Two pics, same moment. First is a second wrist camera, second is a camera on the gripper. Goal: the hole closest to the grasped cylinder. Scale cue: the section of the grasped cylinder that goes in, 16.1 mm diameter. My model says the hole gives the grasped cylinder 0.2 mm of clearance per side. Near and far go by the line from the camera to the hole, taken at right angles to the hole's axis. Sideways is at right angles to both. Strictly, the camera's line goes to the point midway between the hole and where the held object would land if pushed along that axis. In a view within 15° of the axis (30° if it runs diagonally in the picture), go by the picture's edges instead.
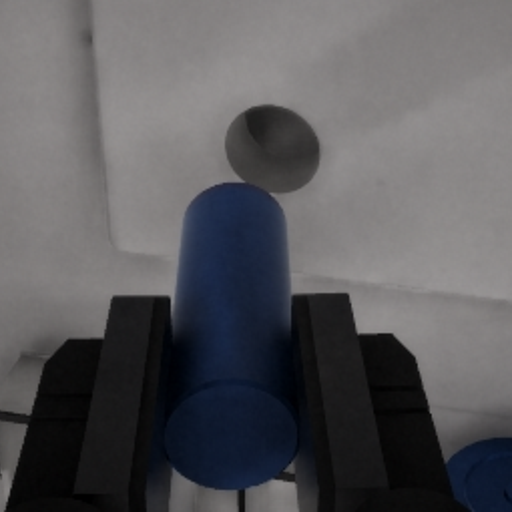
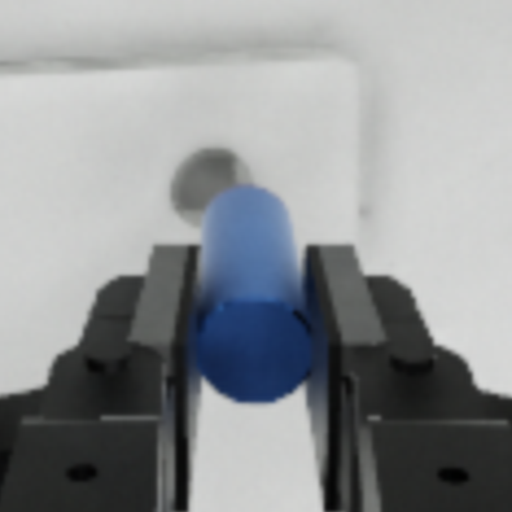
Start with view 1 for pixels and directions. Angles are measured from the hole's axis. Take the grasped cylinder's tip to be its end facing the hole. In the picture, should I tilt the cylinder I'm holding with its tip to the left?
No
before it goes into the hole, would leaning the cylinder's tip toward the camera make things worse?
no
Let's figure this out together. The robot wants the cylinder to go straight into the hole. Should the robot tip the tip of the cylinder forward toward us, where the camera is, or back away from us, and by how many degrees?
Forward toward us, 8 degrees.
